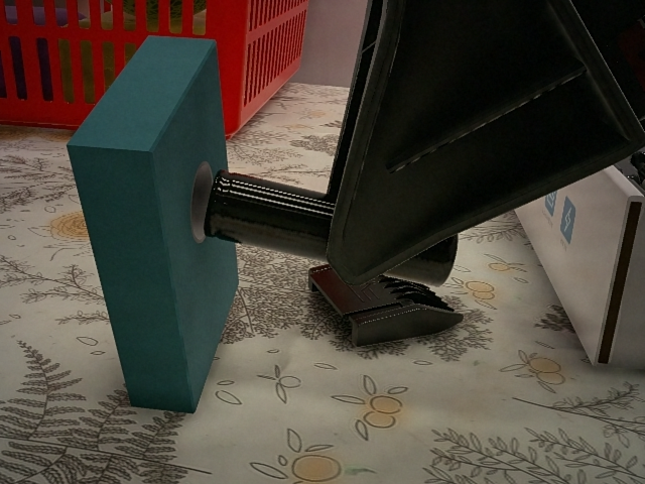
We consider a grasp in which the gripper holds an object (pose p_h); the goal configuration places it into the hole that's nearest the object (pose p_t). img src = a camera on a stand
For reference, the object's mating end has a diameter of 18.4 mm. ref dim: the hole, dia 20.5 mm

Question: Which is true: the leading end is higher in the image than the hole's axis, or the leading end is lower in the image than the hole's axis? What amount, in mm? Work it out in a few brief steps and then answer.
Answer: Leading end at (209, 201), hole at (202, 202)
Gap along the axis ≈ 3.9 mm
Pushed straight in, it lands at (195, 200)
Its miss has a component of 1.1 px up in the image
Scale that way ≈ 3.67 px/mm
Offset = 1.1 / 3.67 = 0.3 mm
=> Higher, 0.3 mm
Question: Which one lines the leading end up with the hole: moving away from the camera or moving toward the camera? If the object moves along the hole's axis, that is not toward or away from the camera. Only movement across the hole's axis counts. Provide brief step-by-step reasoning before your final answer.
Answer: Leading end at (209, 201), hole at (202, 202)
Gap along the axis ≈ 3.9 mm
Pushed straight in, it lands at (195, 200)
Its miss has a component of 6.9 px toward the camera
Scale that way ≈ 1.01 px/mm
Offset = 6.9 / 1.01 = 6.8 mm
=> Away
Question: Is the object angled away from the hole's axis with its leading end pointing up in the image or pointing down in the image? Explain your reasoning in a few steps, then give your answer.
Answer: Leading end at (209, 201)
50 mm back along its center line: (389, 242)
If it were straight, that would be at (396, 217)
The difference has a component of 26.0 px down in the image
At about 3.74 px/mm, that's 26.0 / 3.74 = 7.0 mm
Its tail end leans asin(7.0 / 50) = 8° that way, so its leading end points up in the image
=> Up
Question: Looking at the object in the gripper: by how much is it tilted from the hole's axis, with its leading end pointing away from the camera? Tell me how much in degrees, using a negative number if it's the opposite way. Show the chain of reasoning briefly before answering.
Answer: If it were straight, the object would be seen about 75° from end-on
It's seen about 87° from end-on
Its tail end leans 87 - 75 = 12° away from the camera, so its leading end points toward the camera
=> -12
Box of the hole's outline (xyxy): [191, 165, 212, 239]
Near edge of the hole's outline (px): (191, 201)
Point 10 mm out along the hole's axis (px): (237, 205)
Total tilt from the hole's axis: 14°
